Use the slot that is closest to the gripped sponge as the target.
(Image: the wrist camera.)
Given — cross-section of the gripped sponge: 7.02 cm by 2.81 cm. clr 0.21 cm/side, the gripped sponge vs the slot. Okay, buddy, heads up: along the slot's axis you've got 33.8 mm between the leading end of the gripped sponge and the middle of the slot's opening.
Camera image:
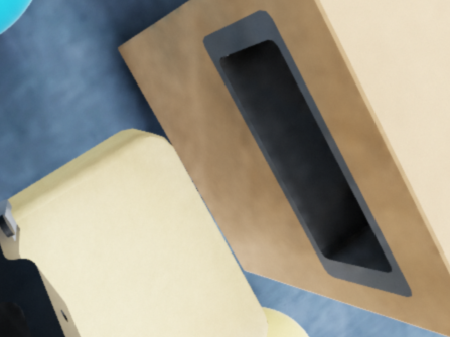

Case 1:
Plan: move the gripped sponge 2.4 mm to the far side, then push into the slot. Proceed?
Not yet. That move goes the wrong way. Tilt the gripped sponge's tail end 3° toward the bottom of the picture and 8° to the near side, pivoting on its leading end. Turn it 2° counterclockwise, as seen from its tail end. Shift the gripped sponge 2.4 mm to the near side. Then push it straight in.
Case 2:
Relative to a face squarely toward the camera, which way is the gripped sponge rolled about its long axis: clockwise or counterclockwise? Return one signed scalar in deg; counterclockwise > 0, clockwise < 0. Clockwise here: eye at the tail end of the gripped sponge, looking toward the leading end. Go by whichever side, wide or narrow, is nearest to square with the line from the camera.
-20
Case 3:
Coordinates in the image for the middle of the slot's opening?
(301, 161)
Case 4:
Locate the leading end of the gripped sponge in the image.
(207, 224)
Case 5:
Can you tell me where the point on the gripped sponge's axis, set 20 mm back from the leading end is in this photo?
(148, 260)
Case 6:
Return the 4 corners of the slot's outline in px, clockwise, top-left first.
(217, 59), (273, 37), (395, 274), (324, 257)
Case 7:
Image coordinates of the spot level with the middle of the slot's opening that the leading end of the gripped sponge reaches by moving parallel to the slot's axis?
(297, 162)
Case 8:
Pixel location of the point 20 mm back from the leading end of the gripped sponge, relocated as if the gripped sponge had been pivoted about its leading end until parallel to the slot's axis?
(151, 263)
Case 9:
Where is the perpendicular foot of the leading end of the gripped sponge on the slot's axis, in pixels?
(210, 224)
